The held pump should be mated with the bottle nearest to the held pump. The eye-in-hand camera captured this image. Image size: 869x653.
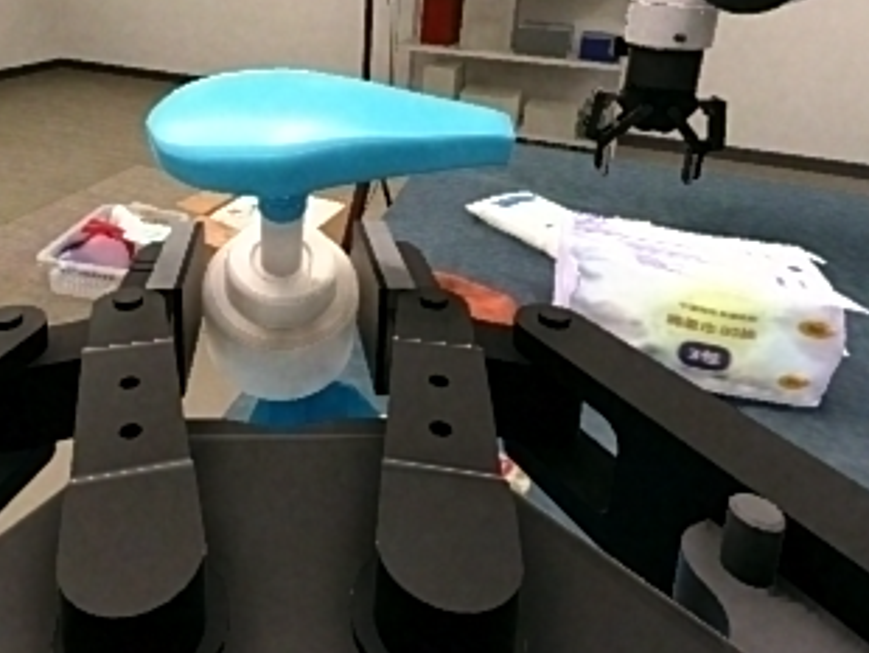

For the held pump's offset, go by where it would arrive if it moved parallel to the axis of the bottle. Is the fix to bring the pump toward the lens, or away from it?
Toward the lens, 13 mm.
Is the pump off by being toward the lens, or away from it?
Away from the lens, 13 mm.
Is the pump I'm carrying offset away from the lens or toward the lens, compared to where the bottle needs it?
It's offset away from the lens.
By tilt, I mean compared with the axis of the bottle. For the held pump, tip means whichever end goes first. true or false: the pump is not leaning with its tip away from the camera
false
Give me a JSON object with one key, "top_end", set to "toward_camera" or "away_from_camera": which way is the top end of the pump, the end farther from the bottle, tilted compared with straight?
{"top_end": "toward_camera"}
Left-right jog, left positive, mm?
-9 mm
